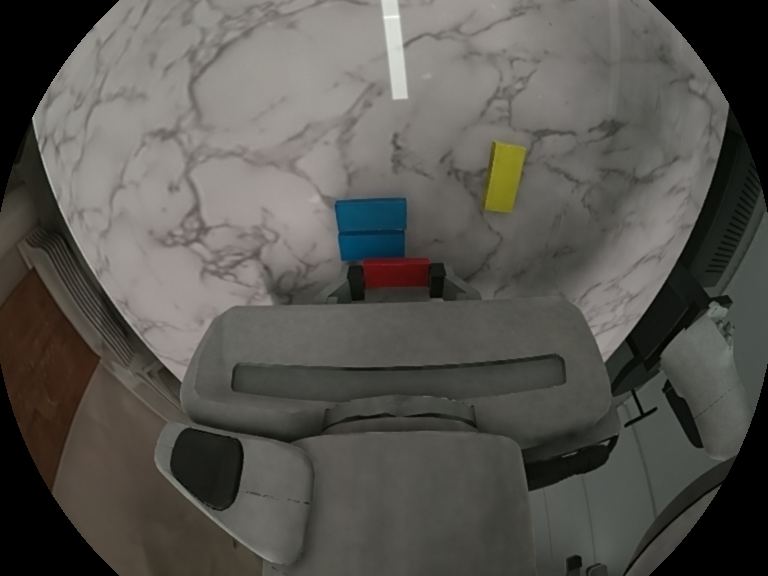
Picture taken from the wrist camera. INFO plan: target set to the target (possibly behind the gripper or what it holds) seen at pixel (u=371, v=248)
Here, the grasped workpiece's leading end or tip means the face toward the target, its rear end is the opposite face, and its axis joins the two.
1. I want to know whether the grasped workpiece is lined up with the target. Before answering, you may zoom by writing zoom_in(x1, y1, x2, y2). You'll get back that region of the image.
zoom_in(320, 140, 540, 360)
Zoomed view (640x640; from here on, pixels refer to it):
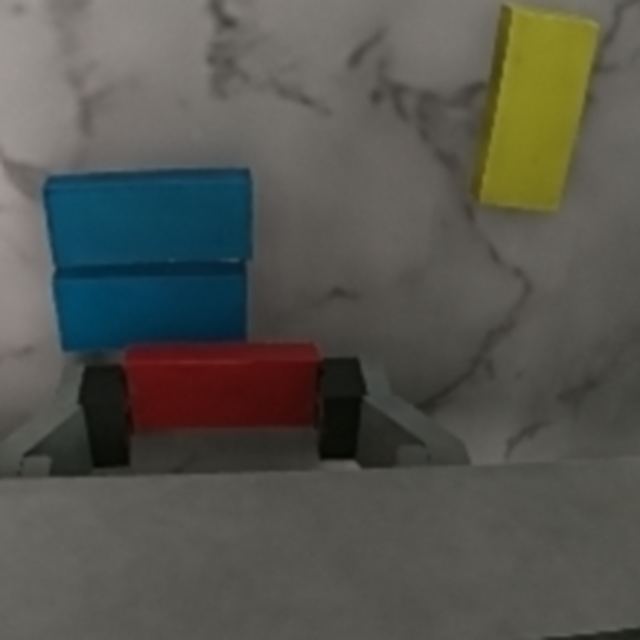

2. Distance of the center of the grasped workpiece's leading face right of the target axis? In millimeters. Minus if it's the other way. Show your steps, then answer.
Leading end at [221, 376], target at [150, 315]
Gap along the axis ≈ 4.3 mm
Pushed straight on, it lands at [221, 365]
Its miss has a component of 71.7 px right
Scale that way ≈ 4.36 px/mm
Offset = 71.7 / 4.36 = 16.4 mm
Answer: 16.4

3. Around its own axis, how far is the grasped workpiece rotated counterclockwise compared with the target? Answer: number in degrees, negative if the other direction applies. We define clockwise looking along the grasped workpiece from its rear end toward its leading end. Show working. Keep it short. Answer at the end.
Across its leading end, its midline runs from [128, 378] to [314, 375]
Matched to the target, that would run from [128, 378] to [314, 375]
So it's rolled about 0°
Answer: 0

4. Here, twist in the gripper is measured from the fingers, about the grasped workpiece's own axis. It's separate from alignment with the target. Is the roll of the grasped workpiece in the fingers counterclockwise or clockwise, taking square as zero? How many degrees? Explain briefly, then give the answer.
Across its leading end, its midline runs from [128, 378] to [314, 375]
Square in the fingers, that would run from [128, 379] to [314, 373]
So it's rolled about 1° clockwise
Answer: Clockwise, 1°

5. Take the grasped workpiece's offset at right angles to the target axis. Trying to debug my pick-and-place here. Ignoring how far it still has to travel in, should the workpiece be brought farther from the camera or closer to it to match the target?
Closer

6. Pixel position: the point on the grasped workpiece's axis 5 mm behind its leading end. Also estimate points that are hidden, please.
[222, 389]

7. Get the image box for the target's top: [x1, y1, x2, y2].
[49, 274, 248, 353]

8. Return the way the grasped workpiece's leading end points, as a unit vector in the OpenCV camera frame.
[0.02, -0.66, 0.75]

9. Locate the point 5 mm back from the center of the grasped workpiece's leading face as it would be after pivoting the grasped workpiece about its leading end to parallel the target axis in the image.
[222, 390]
